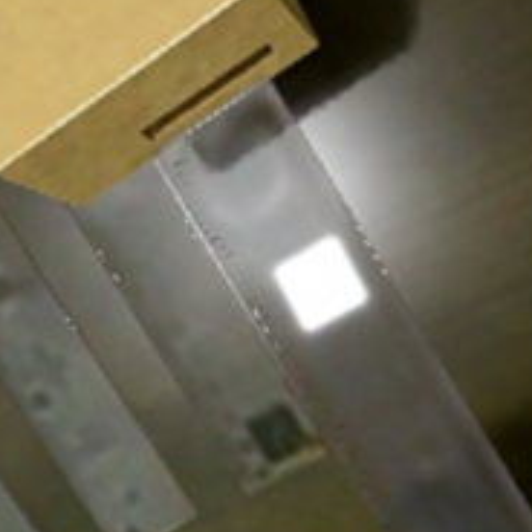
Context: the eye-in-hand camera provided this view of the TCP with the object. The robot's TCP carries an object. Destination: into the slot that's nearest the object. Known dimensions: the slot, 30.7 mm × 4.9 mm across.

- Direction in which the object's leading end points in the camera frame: [-0.52, -0.86, -0.04]
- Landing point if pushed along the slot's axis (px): (201, 99)
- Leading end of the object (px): (208, 112)
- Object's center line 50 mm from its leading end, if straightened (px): (314, 341)
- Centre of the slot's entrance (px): (208, 94)
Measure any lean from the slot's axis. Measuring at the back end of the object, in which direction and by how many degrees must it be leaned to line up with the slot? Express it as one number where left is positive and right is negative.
+6°
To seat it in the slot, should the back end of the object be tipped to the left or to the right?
left
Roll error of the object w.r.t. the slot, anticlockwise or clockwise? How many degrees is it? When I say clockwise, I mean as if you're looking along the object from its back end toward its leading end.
0°
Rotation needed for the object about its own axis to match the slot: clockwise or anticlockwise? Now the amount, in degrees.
0°
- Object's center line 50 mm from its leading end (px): (344, 336)
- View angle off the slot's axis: 54°
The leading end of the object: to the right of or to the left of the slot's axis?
Left
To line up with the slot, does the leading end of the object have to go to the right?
Yes
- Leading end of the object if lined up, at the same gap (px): (215, 108)
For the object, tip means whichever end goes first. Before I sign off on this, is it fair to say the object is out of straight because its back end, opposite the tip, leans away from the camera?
Yes
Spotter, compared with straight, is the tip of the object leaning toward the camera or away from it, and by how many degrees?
Toward the camera, 19°
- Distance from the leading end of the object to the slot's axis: 1.7 mm
